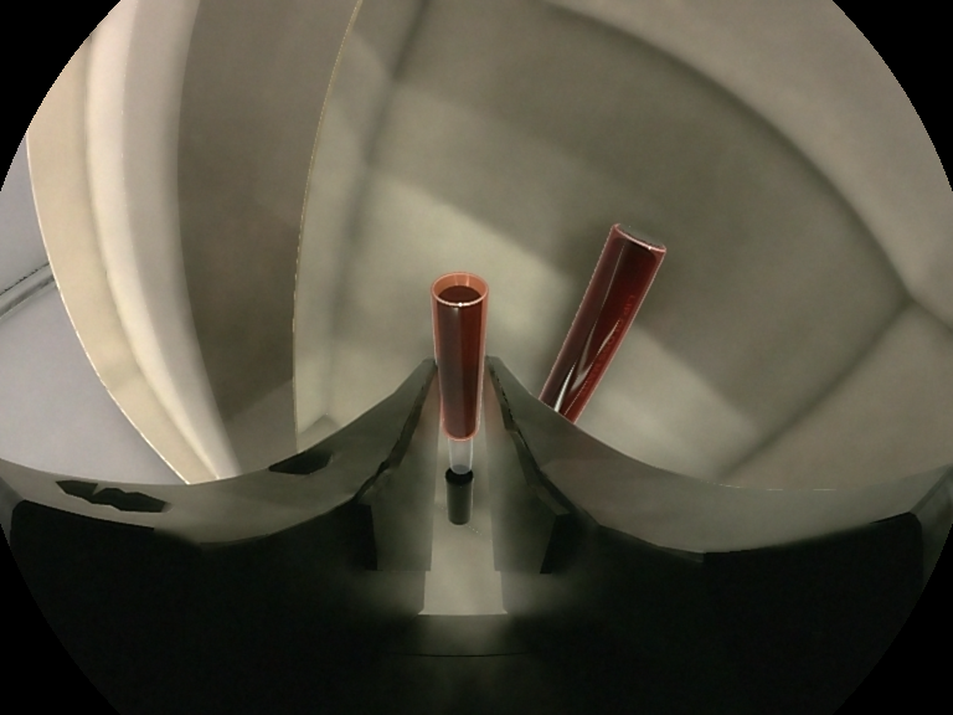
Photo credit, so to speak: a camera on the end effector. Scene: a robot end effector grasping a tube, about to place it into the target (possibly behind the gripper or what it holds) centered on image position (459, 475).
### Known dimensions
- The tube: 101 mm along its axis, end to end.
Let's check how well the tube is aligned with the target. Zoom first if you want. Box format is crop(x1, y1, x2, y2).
crop(410, 370, 540, 500)
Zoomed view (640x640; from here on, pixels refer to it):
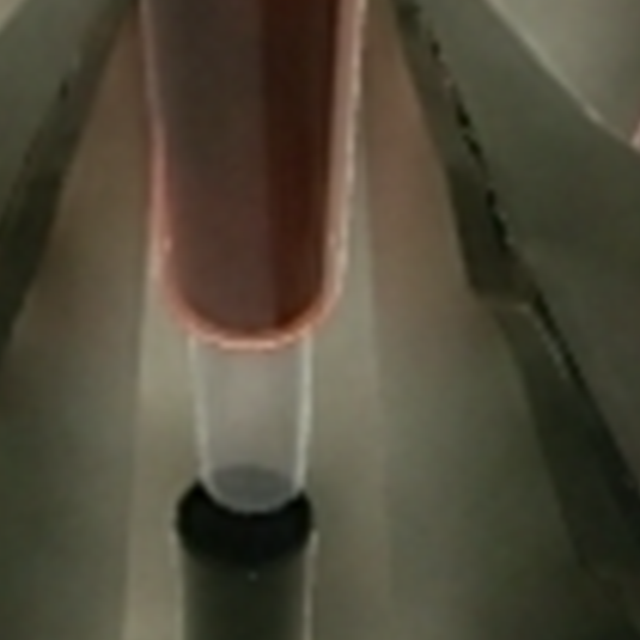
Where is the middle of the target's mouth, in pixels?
(244, 517)
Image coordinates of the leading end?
(252, 465)
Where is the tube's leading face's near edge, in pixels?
(252, 513)
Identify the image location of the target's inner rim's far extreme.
(244, 471)
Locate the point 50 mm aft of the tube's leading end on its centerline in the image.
(249, 168)
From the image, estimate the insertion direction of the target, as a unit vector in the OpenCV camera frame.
[-0.03, 0.83, 0.56]
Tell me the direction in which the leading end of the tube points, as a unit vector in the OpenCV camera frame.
[-0.03, 0.69, 0.73]
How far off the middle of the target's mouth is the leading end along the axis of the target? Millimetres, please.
3.6 mm
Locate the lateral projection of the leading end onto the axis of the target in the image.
(244, 495)
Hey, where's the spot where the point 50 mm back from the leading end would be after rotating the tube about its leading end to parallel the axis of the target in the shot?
(256, 61)
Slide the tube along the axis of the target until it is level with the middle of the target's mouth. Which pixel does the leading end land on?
(252, 487)
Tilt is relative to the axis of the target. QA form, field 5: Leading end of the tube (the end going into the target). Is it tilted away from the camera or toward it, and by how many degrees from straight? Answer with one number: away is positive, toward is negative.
13°
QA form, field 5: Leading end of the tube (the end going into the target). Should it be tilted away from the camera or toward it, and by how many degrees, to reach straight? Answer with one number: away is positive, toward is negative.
-13°
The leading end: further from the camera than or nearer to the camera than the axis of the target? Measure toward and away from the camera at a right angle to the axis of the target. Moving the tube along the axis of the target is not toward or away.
further
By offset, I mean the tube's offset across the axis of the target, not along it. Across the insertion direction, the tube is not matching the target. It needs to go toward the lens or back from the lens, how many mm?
Toward the lens, 3.8 mm.
